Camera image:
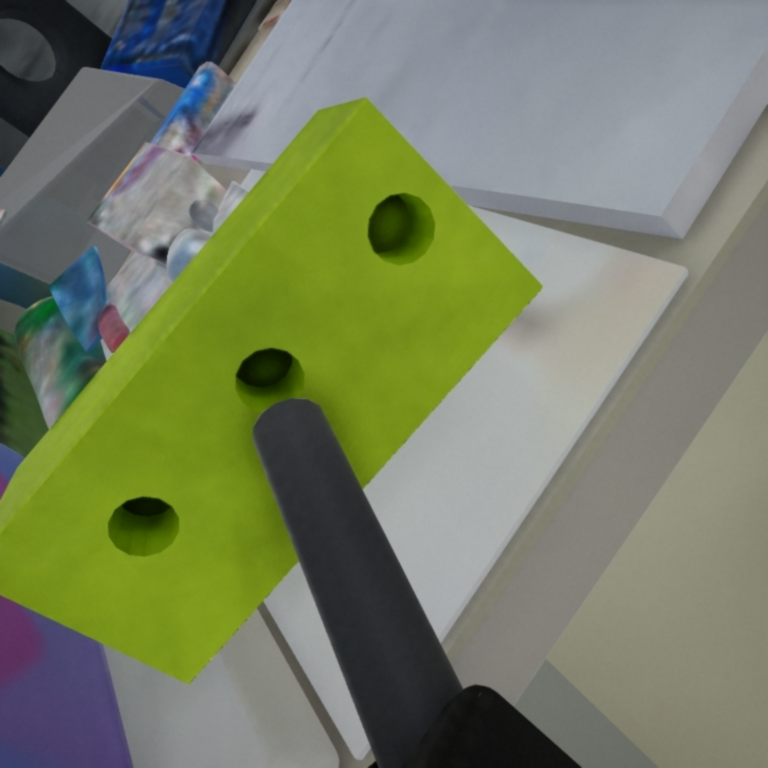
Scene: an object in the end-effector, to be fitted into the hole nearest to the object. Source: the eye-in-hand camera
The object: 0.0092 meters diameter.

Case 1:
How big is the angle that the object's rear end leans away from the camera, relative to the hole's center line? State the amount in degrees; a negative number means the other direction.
25
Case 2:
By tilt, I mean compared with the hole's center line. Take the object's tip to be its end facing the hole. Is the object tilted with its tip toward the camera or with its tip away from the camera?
It's tilted 25° with its tip toward the camera.
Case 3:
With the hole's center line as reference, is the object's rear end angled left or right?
Right
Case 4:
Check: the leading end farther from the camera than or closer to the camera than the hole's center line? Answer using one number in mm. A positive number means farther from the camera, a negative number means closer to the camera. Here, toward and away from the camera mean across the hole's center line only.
0
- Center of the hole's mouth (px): (270, 381)
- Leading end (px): (287, 422)
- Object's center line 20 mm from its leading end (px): (347, 557)
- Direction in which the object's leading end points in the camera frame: [-0.40, -0.65, 0.65]
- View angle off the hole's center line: 20°
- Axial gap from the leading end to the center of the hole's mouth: 16 mm
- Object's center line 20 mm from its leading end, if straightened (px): (317, 502)
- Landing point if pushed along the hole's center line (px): (271, 381)
